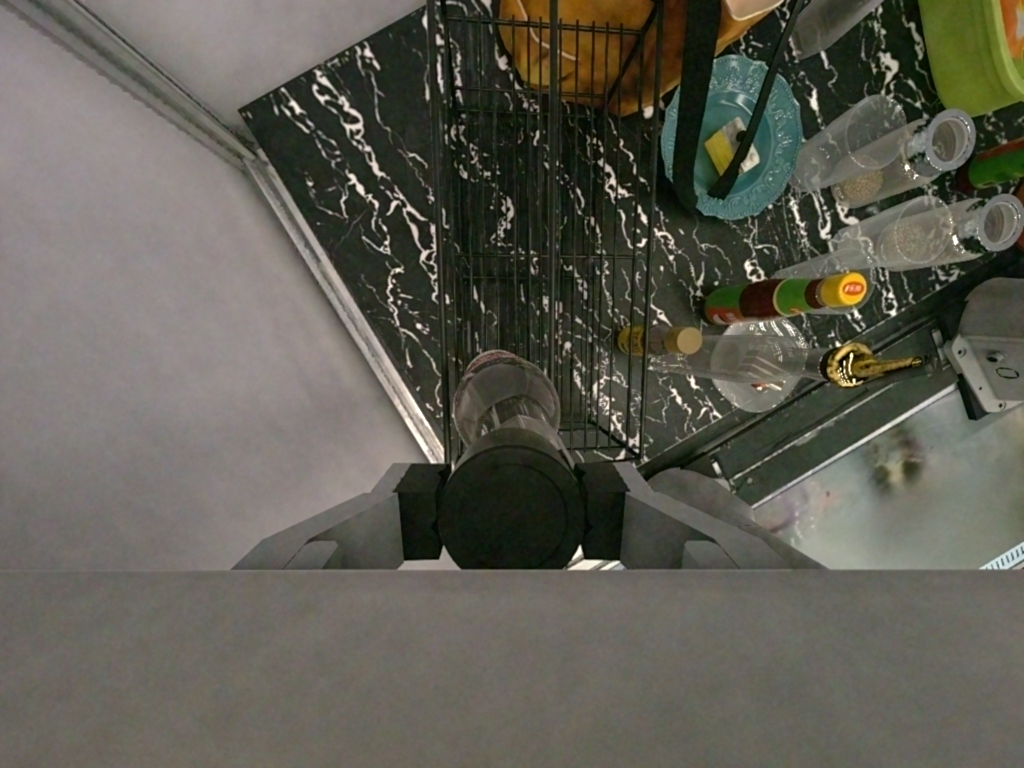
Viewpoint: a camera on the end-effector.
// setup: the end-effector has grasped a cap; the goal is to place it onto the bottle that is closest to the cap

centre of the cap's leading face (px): (512, 482)
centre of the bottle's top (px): (530, 473)
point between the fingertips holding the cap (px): (511, 483)
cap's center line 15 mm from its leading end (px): (511, 504)
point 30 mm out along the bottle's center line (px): (549, 527)
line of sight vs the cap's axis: 20 degrees
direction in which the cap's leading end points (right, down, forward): [0.01, -0.05, 1.00]
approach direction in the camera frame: [-0.09, -0.13, 0.99]
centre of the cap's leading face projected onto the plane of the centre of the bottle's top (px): (510, 474)
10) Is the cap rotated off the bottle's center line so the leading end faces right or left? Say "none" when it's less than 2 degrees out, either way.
right
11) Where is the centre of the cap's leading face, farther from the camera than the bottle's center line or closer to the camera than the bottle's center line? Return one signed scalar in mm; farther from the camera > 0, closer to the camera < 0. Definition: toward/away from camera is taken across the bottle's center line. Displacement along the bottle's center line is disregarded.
-1.7
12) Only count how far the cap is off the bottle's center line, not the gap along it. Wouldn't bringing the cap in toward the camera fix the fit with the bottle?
No
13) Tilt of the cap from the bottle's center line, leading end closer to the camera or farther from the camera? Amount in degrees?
6 degrees farther
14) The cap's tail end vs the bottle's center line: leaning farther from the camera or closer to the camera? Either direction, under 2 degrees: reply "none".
closer
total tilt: 7 degrees
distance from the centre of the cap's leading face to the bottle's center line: 6.2 mm
